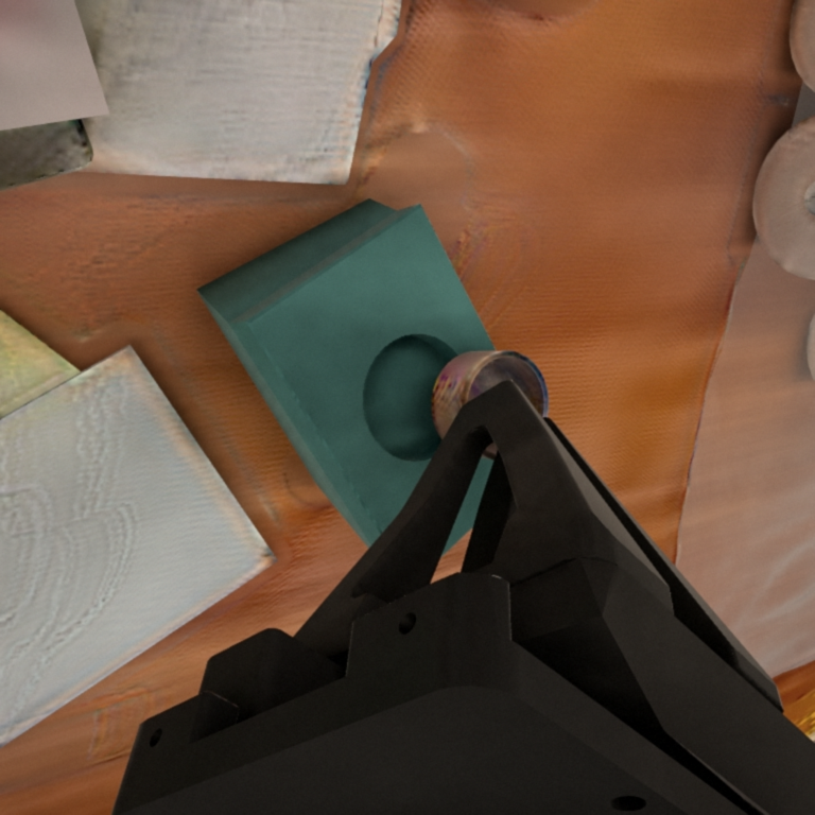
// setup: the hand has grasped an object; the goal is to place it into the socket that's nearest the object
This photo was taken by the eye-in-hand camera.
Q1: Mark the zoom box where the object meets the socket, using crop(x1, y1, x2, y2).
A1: crop(350, 180, 710, 540)
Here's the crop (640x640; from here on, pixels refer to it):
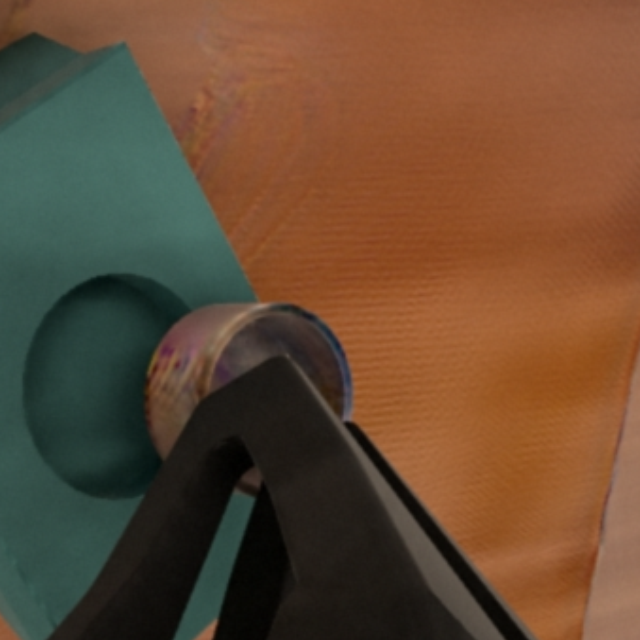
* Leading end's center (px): (222, 397)
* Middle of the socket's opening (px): (122, 386)
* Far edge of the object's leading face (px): (295, 403)
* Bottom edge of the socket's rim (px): (112, 500)
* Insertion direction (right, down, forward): [-0.52, -0.05, 0.85]
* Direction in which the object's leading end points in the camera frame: [-0.53, -0.05, 0.85]
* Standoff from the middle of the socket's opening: 5.5 mm
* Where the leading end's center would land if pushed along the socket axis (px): (200, 395)
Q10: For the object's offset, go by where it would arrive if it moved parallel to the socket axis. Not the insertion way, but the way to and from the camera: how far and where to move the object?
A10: 13.6 mm closer to the camera
